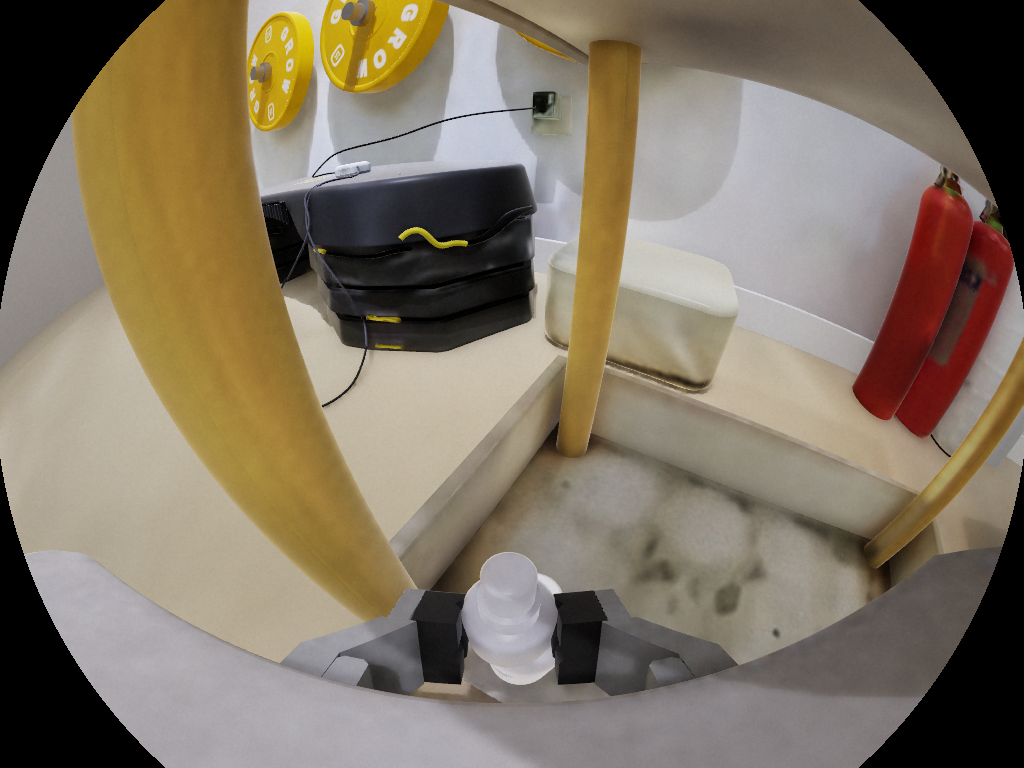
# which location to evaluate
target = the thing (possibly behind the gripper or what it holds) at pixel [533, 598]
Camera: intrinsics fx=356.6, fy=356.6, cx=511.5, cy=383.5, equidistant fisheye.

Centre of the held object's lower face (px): [509, 629]
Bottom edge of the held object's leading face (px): [509, 667]
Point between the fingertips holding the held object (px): [509, 614]
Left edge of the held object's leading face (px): [467, 628]
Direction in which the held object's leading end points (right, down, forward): [0.00, 0.84, 0.54]
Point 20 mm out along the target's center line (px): [538, 574]
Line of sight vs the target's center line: 17.0°
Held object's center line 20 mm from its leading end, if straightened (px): [509, 611]
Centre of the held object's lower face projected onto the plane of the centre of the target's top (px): [509, 631]

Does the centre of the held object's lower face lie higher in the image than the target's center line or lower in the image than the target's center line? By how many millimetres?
10 mm lower

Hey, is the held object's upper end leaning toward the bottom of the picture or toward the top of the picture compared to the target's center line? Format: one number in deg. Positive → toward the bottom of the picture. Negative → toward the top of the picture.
-6.4

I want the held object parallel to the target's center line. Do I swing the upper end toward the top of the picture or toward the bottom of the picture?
Down

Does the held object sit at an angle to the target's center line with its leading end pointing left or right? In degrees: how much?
0.4° right
